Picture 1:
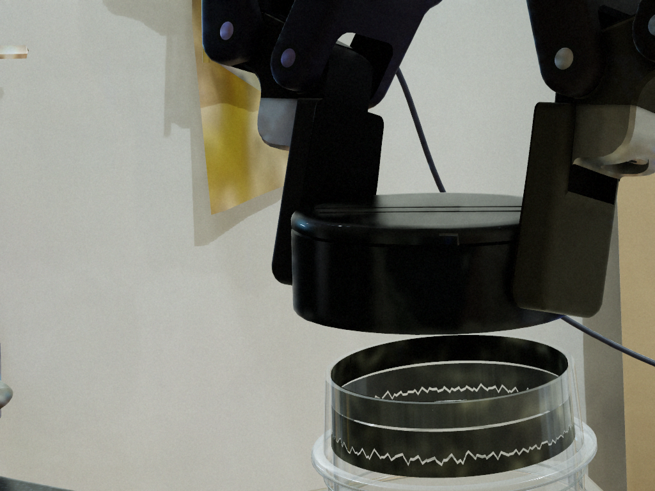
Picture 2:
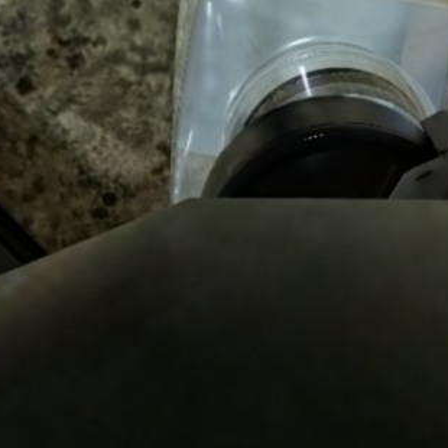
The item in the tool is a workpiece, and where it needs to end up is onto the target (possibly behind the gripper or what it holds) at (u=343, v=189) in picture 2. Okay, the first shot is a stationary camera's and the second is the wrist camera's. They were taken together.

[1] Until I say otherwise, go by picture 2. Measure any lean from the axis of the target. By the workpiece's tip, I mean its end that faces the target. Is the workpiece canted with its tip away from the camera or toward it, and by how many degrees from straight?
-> Tip away from the camera, 4°

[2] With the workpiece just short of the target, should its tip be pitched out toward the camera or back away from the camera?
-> Out toward the camera

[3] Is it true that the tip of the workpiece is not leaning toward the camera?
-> Yes

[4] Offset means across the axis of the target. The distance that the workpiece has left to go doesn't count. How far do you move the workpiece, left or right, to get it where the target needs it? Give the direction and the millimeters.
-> 5 mm right

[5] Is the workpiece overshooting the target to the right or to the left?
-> left

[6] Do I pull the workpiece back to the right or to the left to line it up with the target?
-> right
